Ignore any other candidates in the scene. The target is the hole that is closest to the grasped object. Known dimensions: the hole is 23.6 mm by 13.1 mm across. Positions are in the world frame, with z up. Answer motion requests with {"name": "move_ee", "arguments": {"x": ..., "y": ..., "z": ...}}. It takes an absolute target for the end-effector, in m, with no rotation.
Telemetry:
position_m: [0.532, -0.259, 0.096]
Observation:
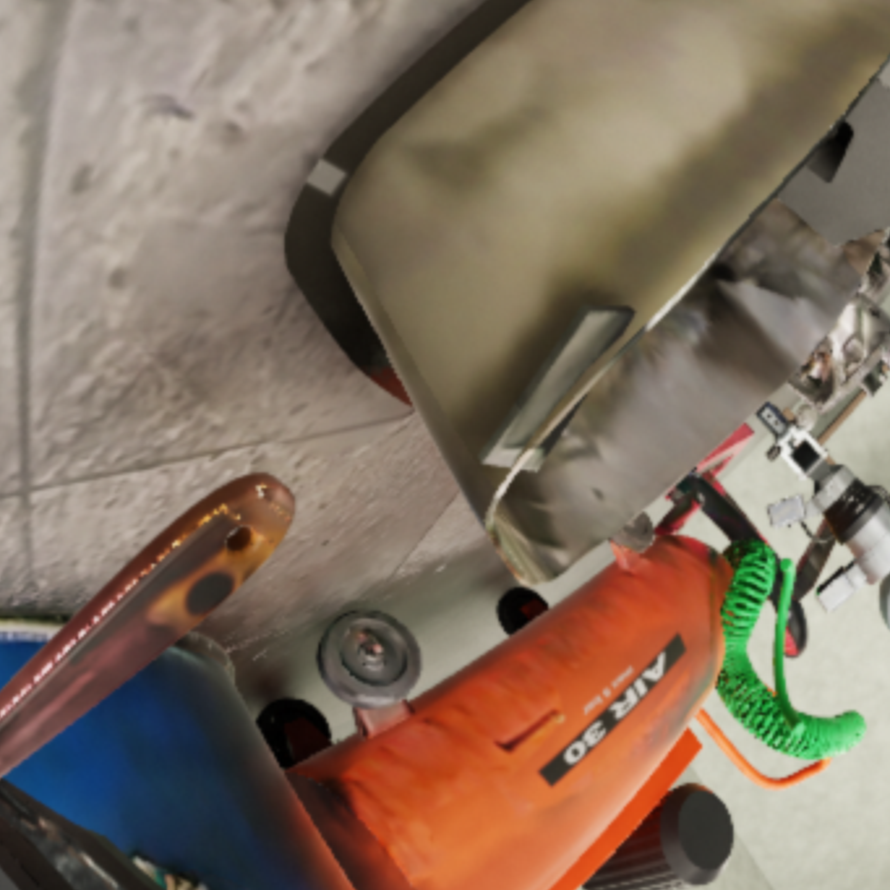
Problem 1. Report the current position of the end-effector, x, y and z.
[0.532, -0.259, 0.096]
